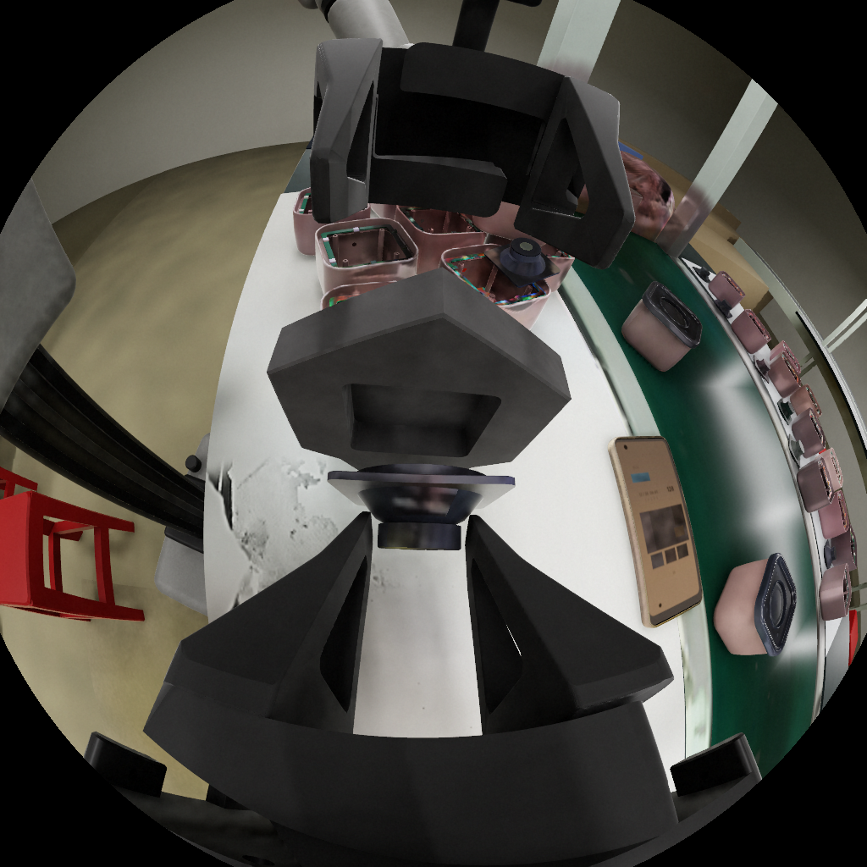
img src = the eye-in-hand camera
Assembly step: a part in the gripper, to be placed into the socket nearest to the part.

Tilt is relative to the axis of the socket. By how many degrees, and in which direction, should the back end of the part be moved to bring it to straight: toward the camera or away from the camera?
6°, toward the camera

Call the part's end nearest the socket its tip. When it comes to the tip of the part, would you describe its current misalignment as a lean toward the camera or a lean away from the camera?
Toward

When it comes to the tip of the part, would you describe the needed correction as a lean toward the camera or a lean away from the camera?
Away

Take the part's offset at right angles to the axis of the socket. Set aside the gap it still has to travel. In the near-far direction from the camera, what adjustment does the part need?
Move it farther from the camera.

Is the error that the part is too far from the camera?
No

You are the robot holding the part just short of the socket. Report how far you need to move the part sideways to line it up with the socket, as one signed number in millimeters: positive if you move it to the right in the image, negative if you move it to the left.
-2.4 mm
